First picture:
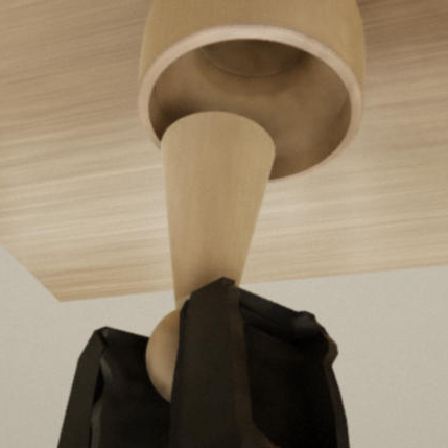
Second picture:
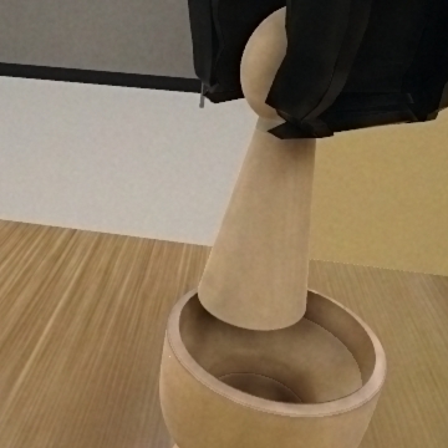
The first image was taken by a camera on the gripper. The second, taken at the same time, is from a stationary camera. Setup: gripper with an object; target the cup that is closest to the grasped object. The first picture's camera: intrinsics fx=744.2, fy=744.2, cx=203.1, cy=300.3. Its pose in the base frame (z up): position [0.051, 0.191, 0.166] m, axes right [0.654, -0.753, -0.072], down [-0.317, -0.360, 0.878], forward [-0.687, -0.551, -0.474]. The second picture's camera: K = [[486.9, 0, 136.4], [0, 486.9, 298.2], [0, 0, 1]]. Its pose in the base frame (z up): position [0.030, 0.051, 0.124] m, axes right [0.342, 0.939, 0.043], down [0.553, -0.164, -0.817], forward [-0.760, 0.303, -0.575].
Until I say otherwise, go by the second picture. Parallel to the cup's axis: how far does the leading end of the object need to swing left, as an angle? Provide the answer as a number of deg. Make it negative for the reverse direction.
0
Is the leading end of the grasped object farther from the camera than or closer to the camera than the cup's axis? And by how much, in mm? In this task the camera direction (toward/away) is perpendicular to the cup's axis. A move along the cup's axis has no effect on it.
farther, 7 mm
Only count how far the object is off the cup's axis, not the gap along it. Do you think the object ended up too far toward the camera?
No
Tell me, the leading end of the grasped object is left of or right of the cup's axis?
left
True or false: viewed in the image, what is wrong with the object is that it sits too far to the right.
False
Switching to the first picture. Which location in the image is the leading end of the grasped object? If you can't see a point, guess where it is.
[217, 149]
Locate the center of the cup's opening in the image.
[248, 116]
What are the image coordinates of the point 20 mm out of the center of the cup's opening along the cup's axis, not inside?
[244, 193]
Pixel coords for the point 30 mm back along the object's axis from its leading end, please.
[207, 267]
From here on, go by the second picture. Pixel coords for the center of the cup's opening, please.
[273, 333]
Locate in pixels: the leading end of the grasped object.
[250, 298]
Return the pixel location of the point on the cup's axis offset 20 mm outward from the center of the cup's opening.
[294, 255]
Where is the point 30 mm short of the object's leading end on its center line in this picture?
[276, 174]
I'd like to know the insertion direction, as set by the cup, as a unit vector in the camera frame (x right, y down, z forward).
[-0.04, 0.82, 0.58]
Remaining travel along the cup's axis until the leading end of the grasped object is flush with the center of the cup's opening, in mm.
3 mm
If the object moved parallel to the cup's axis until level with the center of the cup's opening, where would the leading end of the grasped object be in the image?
[248, 307]
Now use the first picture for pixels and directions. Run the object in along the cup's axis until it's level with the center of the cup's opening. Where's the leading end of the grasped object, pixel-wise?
[218, 139]
